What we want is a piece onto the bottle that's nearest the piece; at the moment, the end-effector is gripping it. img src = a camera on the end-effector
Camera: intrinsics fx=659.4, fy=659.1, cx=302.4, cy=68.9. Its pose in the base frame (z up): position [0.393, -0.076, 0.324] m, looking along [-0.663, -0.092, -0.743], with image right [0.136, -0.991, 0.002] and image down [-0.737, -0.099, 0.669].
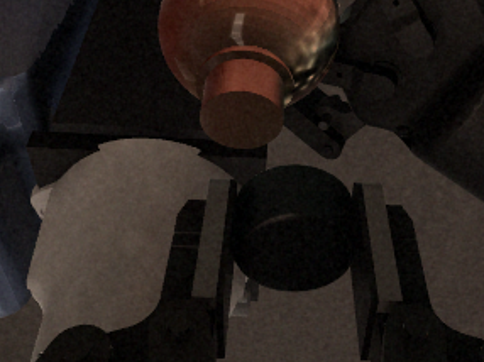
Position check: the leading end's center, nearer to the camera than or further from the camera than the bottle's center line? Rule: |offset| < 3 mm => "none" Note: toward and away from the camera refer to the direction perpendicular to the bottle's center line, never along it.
none
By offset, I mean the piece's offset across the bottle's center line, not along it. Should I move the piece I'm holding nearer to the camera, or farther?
I should move it farther.
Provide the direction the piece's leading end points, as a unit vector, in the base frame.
[-0.12, -0.01, -0.99]
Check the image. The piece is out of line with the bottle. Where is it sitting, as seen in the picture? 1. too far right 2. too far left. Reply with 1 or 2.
1
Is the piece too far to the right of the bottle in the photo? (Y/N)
Y
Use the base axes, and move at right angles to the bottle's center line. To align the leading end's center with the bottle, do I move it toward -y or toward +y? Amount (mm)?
+y, 15.8 mm
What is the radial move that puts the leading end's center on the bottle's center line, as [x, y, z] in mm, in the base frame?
[-2.5, 15.8, 0.0]
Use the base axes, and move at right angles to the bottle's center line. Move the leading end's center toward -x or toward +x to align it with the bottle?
-x
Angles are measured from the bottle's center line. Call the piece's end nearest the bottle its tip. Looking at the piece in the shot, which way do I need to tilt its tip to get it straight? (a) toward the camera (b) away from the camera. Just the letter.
a
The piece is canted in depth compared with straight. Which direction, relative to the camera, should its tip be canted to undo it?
Toward the camera
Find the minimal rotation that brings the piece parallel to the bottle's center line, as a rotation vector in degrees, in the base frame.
[1, -7, 0]
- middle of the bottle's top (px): (241, 121)
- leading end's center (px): (294, 206)
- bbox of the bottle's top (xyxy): [199, 90, 283, 148]
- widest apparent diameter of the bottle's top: 84 px
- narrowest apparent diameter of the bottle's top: 58 px
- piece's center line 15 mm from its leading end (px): (294, 252)
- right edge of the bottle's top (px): (283, 123)
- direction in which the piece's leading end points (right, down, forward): [-0.01, -0.58, 0.82]
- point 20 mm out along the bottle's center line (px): (236, 173)
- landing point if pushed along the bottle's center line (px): (295, 120)
